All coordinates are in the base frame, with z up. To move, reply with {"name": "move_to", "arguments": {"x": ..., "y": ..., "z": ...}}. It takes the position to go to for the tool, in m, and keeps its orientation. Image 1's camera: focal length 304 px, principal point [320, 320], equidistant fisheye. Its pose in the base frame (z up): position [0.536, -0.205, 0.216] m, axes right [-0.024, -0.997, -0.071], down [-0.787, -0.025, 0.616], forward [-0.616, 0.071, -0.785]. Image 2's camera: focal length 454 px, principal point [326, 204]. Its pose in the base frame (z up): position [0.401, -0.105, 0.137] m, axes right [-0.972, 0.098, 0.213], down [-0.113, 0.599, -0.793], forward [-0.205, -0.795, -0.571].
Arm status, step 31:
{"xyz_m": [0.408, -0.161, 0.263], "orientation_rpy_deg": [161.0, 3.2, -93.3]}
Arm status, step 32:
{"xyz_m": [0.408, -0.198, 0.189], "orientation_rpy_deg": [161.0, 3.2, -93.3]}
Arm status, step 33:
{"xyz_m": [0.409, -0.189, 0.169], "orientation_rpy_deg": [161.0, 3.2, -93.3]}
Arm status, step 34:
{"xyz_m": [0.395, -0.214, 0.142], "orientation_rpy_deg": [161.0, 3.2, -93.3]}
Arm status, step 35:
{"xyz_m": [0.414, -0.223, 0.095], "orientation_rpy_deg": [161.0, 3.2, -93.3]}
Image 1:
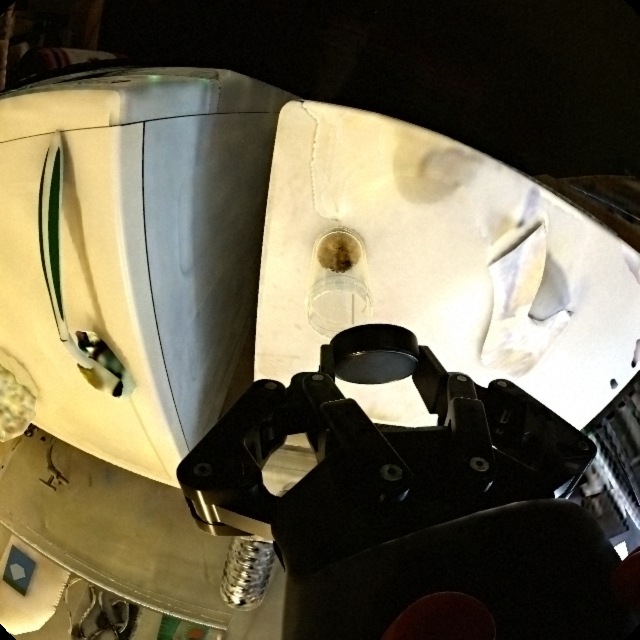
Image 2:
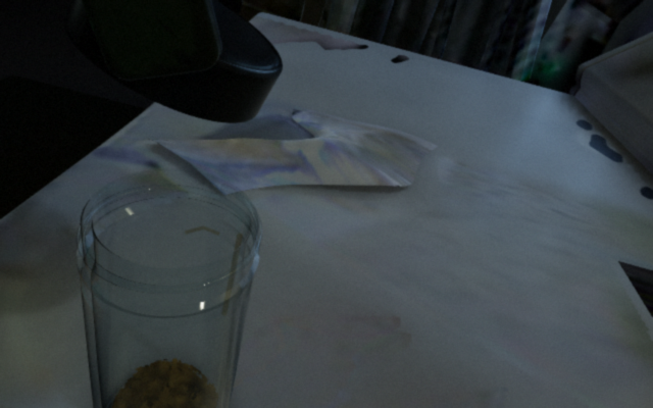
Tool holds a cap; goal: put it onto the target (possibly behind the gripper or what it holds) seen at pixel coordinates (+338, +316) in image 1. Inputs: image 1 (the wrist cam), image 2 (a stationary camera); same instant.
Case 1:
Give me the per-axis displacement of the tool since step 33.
[0.005, -0.034, -0.074]
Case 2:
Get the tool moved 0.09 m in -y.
{"name": "move_to", "arguments": {"x": 0.414, "y": -0.313, "z": 0.095}}
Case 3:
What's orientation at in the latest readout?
[161.0, 3.2, -93.3]
